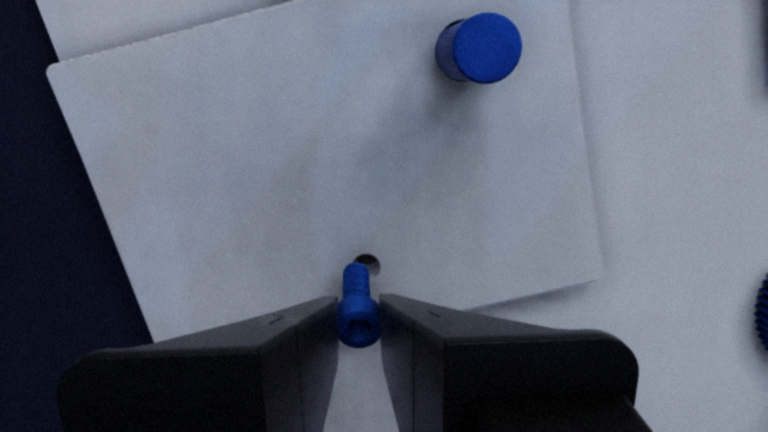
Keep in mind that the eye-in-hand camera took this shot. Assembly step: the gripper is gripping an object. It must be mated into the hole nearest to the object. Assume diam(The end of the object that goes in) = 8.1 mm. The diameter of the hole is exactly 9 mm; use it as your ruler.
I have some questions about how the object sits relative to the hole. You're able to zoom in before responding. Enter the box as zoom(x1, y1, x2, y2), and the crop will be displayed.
zoom(260, 200, 400, 340)
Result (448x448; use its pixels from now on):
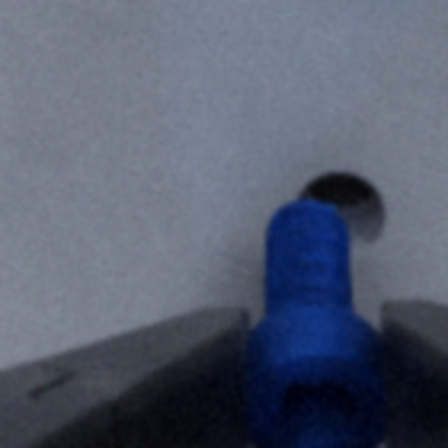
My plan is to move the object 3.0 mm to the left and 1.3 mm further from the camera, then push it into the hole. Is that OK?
Not yet. That move goes the wrong way. Tilt the object's rear end 4 deg to the left and 10 deg nearer to the camera, pivoting on its leading end. Move the object 3.0 mm to the right and 1.3 mm further from the camera. Then guide it straight in.
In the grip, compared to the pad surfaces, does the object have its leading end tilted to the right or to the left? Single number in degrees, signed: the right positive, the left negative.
-2
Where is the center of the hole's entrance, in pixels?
(339, 216)
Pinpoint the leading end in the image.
(307, 233)
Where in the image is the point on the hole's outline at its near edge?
(342, 174)
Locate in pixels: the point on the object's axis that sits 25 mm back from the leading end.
(316, 395)
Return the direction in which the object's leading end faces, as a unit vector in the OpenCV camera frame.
[-0.08, -0.44, 0.89]
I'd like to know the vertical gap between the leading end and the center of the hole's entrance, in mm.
8.4 mm
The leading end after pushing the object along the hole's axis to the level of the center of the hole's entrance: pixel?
(310, 202)
